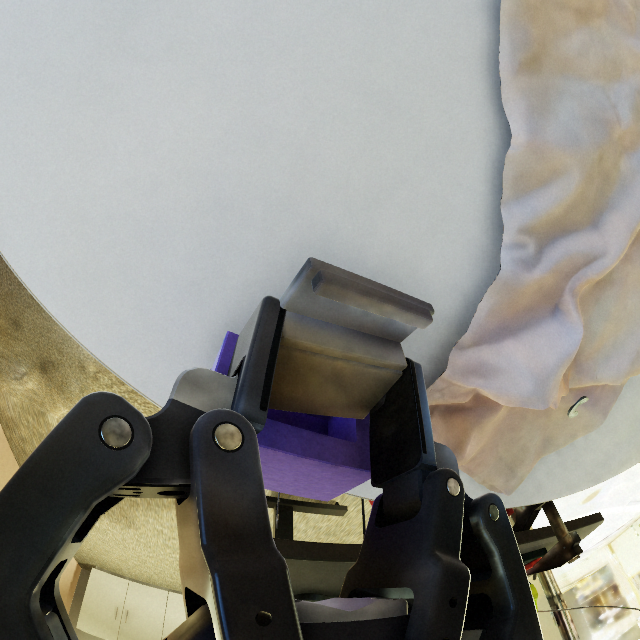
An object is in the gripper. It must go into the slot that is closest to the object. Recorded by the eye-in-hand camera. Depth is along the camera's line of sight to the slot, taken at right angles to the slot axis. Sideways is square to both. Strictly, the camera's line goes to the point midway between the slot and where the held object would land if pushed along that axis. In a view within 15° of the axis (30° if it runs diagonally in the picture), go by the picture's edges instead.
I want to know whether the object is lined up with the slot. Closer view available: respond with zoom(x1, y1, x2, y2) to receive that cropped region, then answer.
zoom(140, 210, 410, 480)
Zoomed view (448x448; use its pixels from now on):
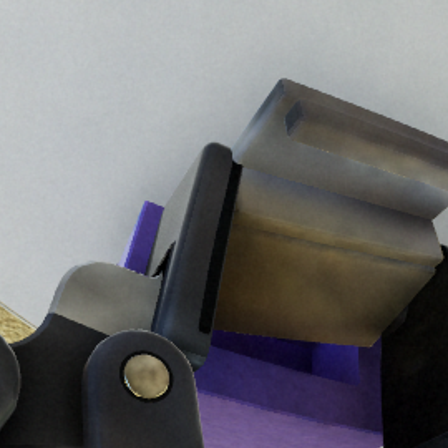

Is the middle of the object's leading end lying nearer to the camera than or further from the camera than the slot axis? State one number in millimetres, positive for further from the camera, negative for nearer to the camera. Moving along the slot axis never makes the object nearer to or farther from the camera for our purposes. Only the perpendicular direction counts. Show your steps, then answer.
Leading end at [275, 295], slot at [267, 319]
Gap along the axis ≈ 6.7 mm
Pushed straight in, it lands at [261, 311]
Its miss has a component of 1.1 px further from the camera
Scale that way ≈ 3.68 px/mm
Offset = 1.1 / 3.68 = 0.3 mm
So: +0.3

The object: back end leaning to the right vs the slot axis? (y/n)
yes

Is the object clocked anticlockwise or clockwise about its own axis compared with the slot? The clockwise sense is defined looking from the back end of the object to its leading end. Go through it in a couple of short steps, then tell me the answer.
Across its leading end, its midline runs from [270, 253] to [280, 340]
Matched to the slot, that would run from [279, 256] to [270, 338]
So it's rolled about 12° anticlockwise
So: anticlockwise

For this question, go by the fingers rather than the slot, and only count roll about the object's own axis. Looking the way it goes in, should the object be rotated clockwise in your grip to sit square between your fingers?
Yes

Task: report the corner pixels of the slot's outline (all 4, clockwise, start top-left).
[176, 246], [356, 309], [359, 386], [157, 328]

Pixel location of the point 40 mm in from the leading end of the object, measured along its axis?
[403, 174]

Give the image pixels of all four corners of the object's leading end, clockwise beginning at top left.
[172, 232], [353, 269], [369, 349], [172, 325]

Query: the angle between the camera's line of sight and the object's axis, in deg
41 degrees

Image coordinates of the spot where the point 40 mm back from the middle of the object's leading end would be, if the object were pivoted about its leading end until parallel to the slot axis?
[389, 156]
